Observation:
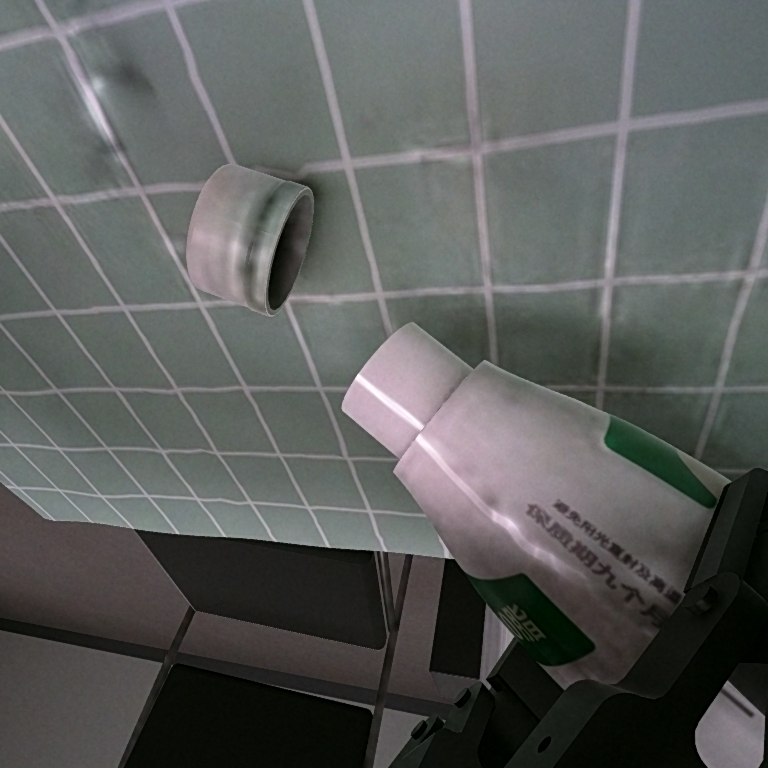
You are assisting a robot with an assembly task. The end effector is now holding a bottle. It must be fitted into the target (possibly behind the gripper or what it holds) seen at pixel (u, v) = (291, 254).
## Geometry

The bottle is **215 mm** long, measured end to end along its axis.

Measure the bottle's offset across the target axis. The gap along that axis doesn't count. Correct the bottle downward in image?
No
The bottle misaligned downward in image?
Yes
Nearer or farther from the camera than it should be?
nearer
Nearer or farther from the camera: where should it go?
farther
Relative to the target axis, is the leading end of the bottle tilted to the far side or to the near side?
far side
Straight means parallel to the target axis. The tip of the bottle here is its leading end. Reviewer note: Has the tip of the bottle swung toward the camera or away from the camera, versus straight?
The tip has swung 14° away from the camera.
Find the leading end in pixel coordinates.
[379, 367]
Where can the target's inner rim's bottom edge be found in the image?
[273, 310]
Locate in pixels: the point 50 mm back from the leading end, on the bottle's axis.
[532, 492]
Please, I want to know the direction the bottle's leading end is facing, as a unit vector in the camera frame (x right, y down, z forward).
[-0.76, -0.62, 0.18]
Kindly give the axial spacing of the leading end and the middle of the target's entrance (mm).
34.6 mm
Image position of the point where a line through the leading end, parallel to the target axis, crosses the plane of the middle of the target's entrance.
[256, 324]
